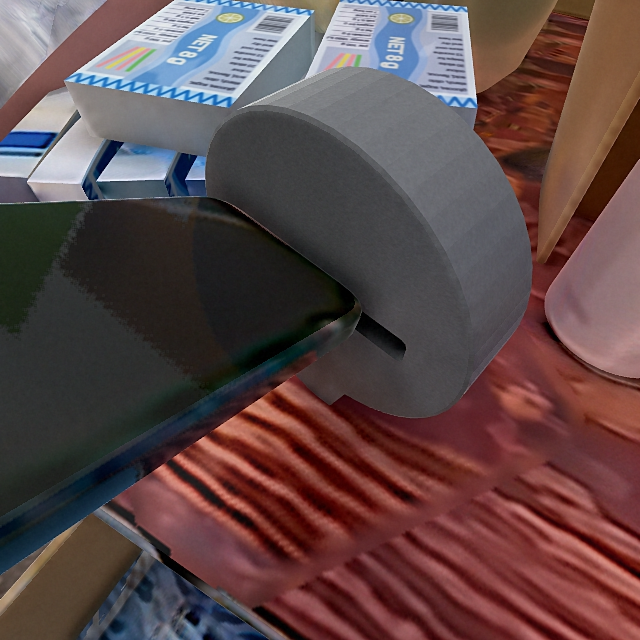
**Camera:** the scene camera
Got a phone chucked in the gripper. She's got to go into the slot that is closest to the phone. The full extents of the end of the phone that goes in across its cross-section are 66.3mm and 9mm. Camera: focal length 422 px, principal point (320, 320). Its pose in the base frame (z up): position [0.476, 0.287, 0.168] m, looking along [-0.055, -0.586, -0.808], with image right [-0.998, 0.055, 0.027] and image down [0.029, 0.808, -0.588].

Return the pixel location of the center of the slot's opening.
(314, 287)

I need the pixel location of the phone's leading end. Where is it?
(287, 256)

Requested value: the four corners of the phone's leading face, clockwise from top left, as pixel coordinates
(230, 199), (363, 296), (351, 321), (225, 223)

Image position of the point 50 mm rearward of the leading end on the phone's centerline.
(127, 298)

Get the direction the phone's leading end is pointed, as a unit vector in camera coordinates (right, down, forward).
[0.60, -0.28, 0.74]

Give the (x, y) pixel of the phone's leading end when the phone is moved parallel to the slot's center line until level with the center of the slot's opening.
(291, 253)

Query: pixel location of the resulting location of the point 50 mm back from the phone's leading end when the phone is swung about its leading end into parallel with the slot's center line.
(138, 361)

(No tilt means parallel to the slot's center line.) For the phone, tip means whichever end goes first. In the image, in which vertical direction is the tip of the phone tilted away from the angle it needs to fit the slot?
Down

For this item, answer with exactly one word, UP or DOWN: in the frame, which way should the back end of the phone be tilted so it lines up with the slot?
DOWN

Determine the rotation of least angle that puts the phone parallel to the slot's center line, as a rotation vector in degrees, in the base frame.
[-17, 18, -1]

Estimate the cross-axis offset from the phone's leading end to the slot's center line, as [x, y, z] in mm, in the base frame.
[-6.8, 7.1, -7.5]

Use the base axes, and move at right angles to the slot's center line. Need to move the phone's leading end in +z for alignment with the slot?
No

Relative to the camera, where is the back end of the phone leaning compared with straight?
Toward the camera

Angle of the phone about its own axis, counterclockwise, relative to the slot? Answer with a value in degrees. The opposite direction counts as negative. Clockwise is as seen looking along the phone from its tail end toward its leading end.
-1

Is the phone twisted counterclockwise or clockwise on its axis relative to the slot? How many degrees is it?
Clockwise, 1 degree

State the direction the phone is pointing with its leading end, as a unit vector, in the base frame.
[-0.65, -0.63, -0.42]
